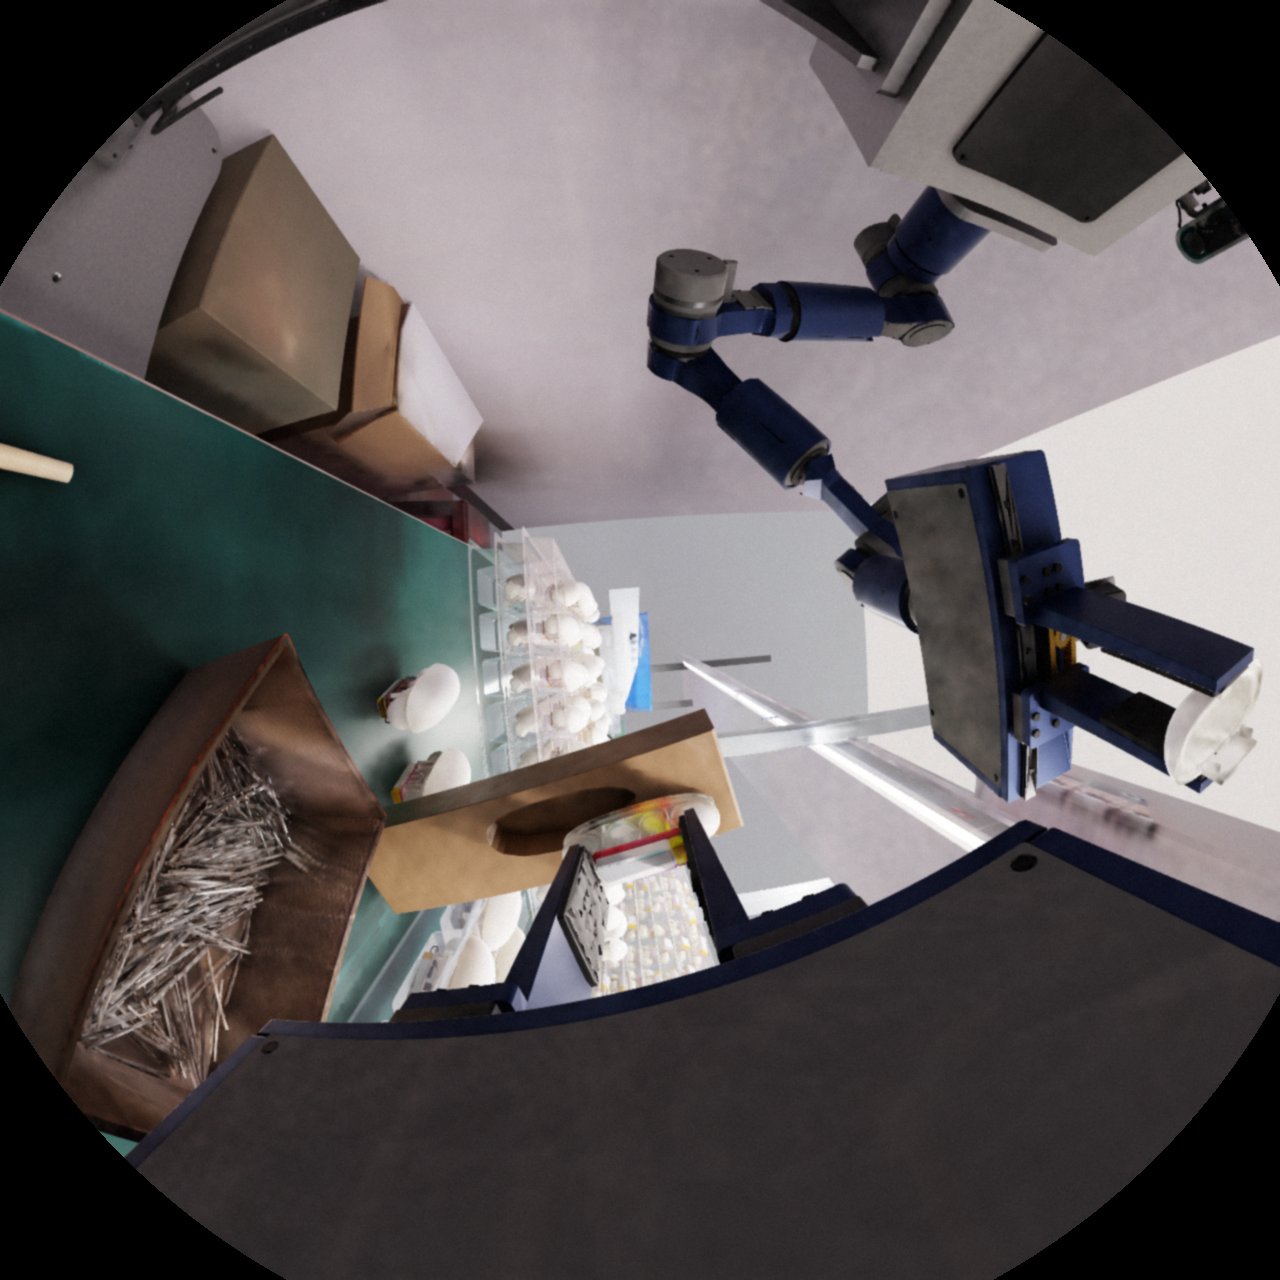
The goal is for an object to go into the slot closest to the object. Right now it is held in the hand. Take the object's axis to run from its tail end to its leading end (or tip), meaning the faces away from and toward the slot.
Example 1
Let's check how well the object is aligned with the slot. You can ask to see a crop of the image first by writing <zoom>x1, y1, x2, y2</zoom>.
<zoom>430, 630, 890, 1090</zoom>
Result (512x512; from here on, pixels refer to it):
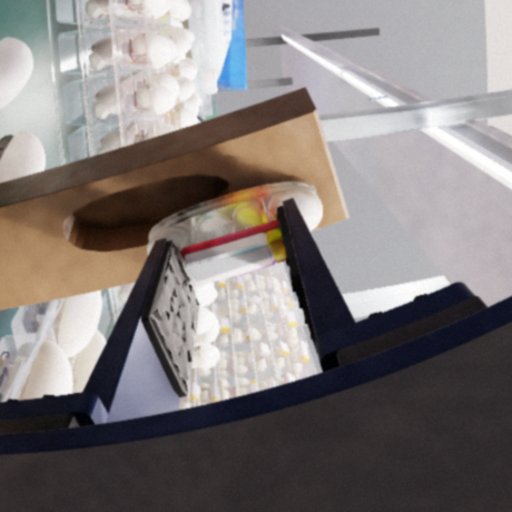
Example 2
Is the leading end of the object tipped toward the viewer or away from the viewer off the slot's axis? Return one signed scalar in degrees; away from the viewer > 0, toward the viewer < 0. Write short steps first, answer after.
If it were straight, the object would be seen about 35° from end-on
It's seen about 37° from end-on
Its tail end leans 37 - 35 = 2° away from the viewer, so its leading end points toward the viewer
=> -2
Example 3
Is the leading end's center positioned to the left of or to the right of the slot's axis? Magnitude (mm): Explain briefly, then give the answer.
Leading end at x=232, y=220, slot at x=146, y=215
Gap along the axis ≈ 3.1 mm
Pushed straight in, it lands at x=231, y=214
Its miss has a component of 86.1 px to the right
Scale that way ≈ 2.94 px/mm
Offset = 86.1 / 2.94 = 29.3 mm
=> 29.3 mm right
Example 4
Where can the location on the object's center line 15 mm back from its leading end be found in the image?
x=235, y=247
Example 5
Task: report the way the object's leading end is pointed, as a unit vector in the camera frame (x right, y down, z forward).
[-0.07, -0.26, 0.96]
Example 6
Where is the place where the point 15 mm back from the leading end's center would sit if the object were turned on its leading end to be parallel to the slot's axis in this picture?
x=235, y=246
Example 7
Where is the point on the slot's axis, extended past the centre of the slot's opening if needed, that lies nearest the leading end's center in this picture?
x=145, y=220
